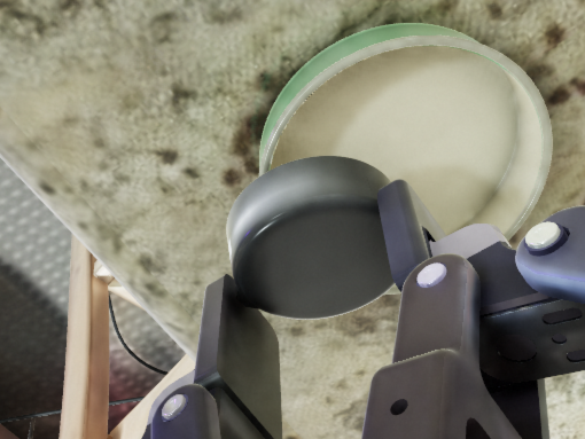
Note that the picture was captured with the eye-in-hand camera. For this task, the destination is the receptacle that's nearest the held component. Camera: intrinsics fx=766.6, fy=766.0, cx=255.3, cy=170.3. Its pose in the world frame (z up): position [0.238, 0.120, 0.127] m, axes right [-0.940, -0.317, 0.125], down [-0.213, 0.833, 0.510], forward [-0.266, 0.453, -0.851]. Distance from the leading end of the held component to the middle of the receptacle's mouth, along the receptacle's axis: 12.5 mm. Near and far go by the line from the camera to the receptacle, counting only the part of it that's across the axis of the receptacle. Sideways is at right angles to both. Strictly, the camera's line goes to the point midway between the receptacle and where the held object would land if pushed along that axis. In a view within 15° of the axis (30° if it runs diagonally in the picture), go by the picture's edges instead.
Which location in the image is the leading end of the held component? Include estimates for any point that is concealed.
(312, 219)
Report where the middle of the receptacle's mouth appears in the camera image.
(407, 179)
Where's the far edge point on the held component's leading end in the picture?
(340, 268)
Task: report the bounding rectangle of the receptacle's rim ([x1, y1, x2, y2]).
[267, 46, 544, 290]
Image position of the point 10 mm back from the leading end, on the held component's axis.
(321, 252)
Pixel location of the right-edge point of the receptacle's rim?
(543, 120)
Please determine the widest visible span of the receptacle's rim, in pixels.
288
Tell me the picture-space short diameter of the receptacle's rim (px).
231
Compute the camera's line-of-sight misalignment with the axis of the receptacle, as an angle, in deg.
36
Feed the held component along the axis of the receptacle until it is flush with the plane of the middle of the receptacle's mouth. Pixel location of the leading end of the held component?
(303, 191)
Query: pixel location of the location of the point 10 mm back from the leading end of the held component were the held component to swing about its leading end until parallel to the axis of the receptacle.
(321, 245)
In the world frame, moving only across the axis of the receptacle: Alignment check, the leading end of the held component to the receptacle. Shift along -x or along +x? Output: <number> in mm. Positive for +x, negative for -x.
-24.4
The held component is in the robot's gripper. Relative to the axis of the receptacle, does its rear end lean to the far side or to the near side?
far side
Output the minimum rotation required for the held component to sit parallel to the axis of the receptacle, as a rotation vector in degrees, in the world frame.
[11, 4, 0]
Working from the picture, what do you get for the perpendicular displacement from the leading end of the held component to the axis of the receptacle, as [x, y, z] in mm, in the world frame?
[-24.4, -9.7, 0.0]
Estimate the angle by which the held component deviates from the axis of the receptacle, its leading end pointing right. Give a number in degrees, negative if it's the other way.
4
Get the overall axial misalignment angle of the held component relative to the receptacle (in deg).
11
